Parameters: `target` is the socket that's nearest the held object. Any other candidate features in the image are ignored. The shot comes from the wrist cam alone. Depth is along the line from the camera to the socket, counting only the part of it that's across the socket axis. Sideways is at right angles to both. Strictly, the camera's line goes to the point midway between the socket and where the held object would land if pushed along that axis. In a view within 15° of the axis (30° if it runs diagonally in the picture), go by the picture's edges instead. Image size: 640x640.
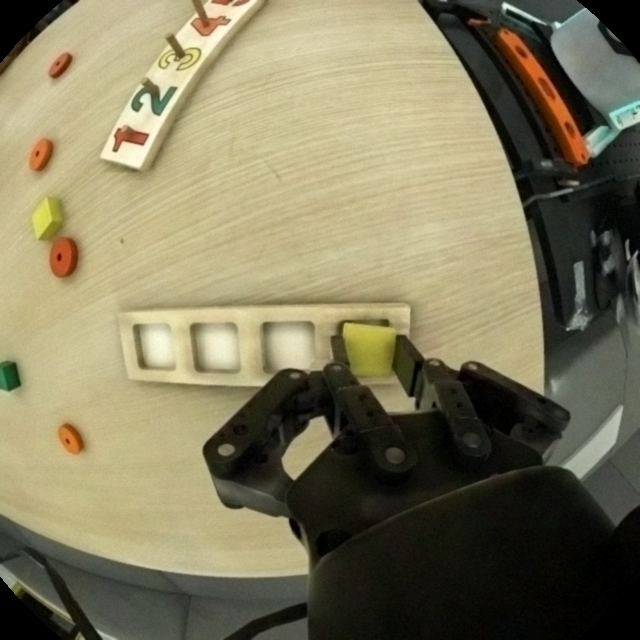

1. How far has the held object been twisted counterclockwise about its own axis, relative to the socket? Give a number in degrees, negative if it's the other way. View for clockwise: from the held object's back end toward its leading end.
-8

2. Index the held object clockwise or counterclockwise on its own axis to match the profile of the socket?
counterclockwise

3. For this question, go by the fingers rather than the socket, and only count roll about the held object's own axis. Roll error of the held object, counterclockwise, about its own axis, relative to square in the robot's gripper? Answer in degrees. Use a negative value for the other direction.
-7

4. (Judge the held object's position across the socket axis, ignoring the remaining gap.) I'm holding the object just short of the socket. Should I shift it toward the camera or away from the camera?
I should shift it away from the camera.

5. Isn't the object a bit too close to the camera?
Yes
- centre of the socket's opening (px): [365, 346]
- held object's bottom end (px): [365, 347]
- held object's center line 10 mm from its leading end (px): [368, 353]
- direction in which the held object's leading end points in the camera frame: [-0.05, -0.22, 0.97]
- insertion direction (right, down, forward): [0.00, -0.17, 0.98]
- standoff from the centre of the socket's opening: 8.6 mm
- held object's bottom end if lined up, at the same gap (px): [367, 350]
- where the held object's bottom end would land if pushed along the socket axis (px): [363, 344]
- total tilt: 4 degrees
